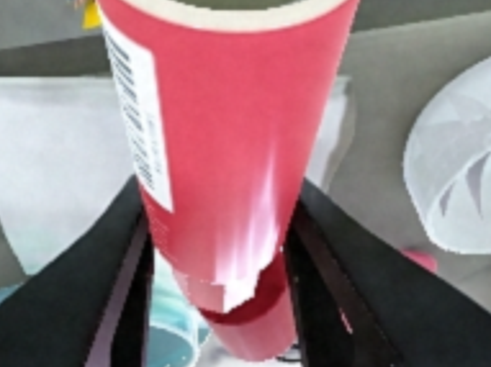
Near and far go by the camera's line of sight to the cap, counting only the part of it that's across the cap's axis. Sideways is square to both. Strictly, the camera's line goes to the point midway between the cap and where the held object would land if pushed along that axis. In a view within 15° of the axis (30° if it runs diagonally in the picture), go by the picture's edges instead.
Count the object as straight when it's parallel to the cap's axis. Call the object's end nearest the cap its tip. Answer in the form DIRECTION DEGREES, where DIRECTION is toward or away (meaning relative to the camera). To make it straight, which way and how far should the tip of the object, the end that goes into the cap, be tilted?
toward 14
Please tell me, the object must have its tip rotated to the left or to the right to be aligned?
To the right.
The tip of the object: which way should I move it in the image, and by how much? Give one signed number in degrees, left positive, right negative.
-11°
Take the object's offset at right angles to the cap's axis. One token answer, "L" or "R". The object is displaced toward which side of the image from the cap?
L
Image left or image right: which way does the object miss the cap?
Image left
